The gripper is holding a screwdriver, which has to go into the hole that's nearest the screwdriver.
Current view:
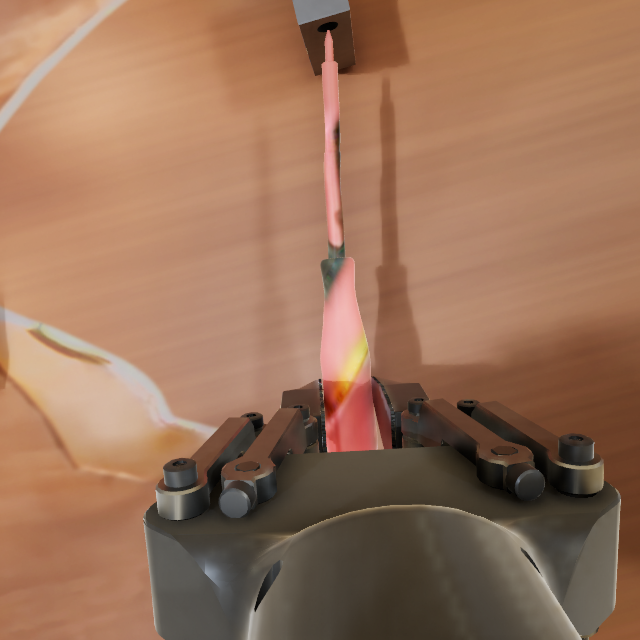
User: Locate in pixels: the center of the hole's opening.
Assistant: [327, 27]
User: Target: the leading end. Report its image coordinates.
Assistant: [328, 30]
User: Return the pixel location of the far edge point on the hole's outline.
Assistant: [328, 31]
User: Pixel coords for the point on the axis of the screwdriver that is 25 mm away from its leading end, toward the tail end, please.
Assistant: [332, 100]
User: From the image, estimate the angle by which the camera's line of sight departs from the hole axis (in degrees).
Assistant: 67.9
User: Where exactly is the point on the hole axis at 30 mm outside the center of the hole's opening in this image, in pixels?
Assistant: [346, 107]
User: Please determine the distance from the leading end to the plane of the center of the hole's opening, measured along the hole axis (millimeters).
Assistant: 3
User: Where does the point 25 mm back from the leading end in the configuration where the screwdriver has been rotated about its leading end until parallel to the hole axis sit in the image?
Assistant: [344, 98]
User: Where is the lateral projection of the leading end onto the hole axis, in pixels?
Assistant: [329, 34]
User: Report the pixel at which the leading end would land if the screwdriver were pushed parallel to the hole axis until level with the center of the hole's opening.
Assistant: [326, 23]
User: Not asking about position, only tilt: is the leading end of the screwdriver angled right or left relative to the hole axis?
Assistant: Right
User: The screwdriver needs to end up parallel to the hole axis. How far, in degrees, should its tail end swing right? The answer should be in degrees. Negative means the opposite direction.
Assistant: 10.0
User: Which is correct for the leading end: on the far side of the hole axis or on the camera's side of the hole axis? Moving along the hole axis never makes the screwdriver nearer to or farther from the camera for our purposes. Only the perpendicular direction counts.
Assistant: Camera's side
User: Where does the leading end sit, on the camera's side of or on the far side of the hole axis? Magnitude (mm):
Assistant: 4 mm to the camera's side
